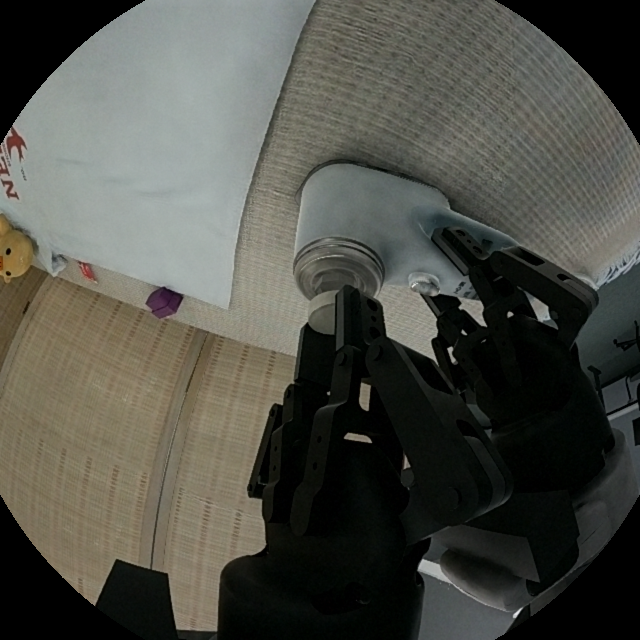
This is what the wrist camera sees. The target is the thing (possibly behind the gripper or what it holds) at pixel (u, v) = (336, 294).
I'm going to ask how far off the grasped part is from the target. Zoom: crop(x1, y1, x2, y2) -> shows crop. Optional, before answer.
crop(300, 240, 400, 340)
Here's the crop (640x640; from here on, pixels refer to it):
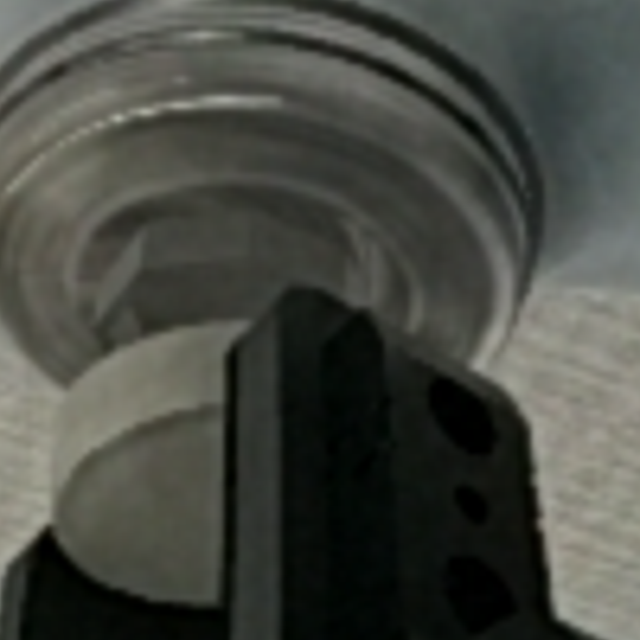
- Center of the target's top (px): (231, 349)
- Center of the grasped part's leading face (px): (220, 436)
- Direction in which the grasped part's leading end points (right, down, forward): [-0.06, -0.82, 0.57]
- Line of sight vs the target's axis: 51.5°
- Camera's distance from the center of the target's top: 14.3 cm
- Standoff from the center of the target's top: 7.6 mm
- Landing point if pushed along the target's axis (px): (229, 368)
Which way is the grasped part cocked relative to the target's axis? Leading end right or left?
Left
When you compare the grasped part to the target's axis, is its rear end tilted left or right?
Right
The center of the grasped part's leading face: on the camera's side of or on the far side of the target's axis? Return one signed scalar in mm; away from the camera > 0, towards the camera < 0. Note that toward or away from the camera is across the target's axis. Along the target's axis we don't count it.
2.9
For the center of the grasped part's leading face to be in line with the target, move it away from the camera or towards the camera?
Towards
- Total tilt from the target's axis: 11.6°
